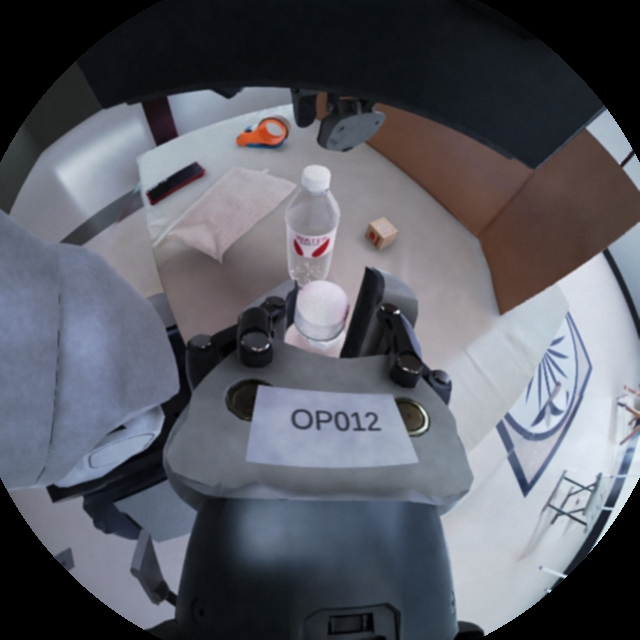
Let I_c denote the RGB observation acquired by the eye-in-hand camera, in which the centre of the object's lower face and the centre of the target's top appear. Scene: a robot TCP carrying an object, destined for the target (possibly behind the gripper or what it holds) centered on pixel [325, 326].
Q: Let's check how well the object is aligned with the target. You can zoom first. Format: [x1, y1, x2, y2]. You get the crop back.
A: [240, 270, 350, 380]
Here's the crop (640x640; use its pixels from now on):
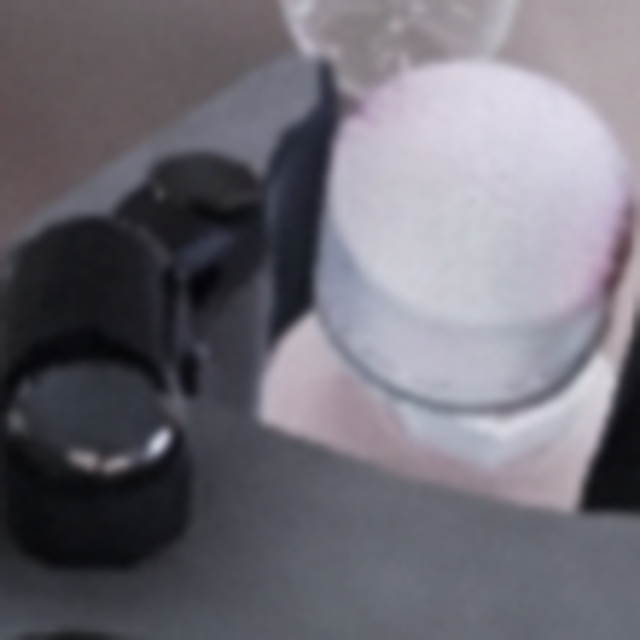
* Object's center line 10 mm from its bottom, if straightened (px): (471, 245)
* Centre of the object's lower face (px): (462, 278)
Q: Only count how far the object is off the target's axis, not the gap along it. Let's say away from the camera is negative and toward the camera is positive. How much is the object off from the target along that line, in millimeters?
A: +2.7 mm
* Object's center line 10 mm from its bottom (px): (475, 233)
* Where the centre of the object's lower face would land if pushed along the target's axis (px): (447, 331)
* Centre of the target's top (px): (497, 326)
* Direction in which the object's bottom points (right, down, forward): [-0.13, 0.46, 0.88]
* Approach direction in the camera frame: [-0.10, 0.34, 0.94]
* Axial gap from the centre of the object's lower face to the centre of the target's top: 18.7 mm
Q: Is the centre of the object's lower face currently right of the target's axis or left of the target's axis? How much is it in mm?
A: Left, 5.5 mm
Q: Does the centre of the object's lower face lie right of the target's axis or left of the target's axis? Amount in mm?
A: Left, 5.5 mm
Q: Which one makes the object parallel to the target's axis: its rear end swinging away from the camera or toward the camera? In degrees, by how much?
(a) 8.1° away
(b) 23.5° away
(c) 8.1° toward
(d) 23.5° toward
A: c
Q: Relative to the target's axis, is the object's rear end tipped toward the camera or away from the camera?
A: Away
